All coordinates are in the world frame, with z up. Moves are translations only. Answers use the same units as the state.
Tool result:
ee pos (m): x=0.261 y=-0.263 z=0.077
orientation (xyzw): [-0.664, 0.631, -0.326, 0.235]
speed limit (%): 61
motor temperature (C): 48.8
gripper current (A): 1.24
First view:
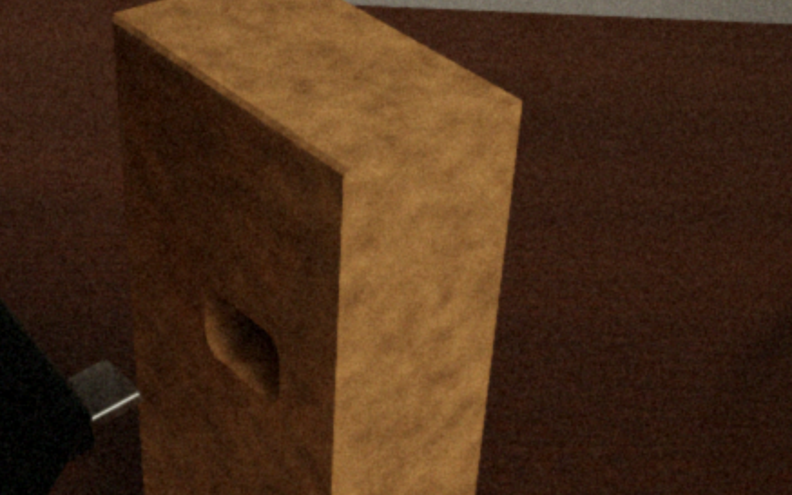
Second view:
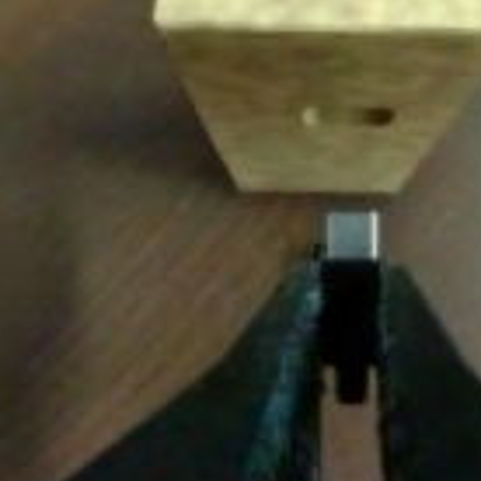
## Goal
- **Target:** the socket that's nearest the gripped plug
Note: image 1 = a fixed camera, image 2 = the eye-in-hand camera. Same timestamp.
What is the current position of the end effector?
x=0.261 y=-0.263 z=0.077

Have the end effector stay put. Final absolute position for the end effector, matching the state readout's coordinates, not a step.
x=0.261 y=-0.263 z=0.077
